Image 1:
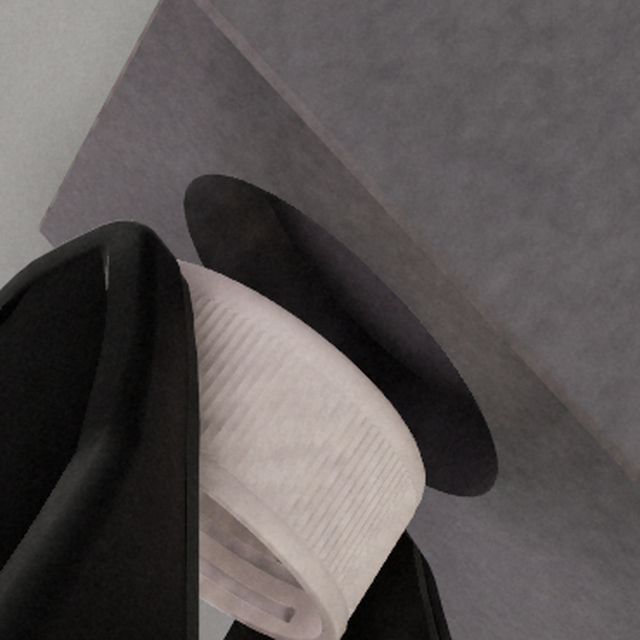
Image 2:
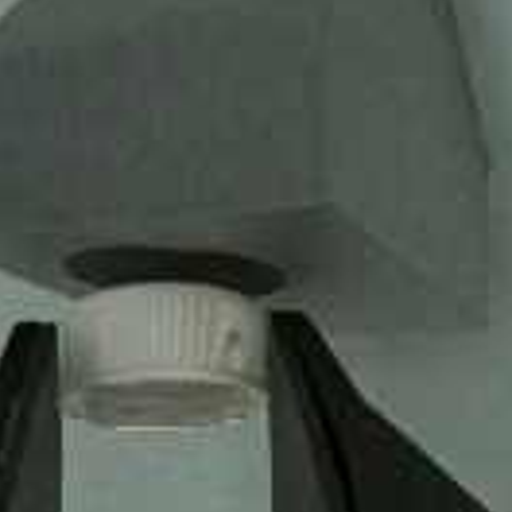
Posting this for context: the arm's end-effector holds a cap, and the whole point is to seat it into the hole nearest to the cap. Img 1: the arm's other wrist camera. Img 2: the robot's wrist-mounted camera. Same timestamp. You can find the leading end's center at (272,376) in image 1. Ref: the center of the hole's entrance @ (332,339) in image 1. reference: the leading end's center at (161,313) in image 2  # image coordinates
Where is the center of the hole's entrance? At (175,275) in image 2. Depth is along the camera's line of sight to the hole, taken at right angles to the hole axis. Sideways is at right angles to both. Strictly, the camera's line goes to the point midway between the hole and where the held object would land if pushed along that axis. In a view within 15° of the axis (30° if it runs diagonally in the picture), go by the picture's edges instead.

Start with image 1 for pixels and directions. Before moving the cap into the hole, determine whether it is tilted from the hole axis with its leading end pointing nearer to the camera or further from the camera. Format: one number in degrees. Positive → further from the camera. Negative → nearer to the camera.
3
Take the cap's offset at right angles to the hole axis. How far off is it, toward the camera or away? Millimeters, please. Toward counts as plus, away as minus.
+1.1 mm
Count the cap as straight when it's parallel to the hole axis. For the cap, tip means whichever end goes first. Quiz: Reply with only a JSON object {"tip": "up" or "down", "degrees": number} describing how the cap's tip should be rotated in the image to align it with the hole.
{"tip": "down", "degrees": 9}
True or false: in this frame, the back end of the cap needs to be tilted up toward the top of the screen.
True
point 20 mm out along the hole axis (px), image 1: (151,518)
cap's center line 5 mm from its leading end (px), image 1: (235,427)
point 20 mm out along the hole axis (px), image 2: (165,409)
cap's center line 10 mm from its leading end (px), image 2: (163,379)
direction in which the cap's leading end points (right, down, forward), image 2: [-0.02, -0.92, 0.40]
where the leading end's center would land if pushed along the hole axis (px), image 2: (164,274)
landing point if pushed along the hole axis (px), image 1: (325,325)
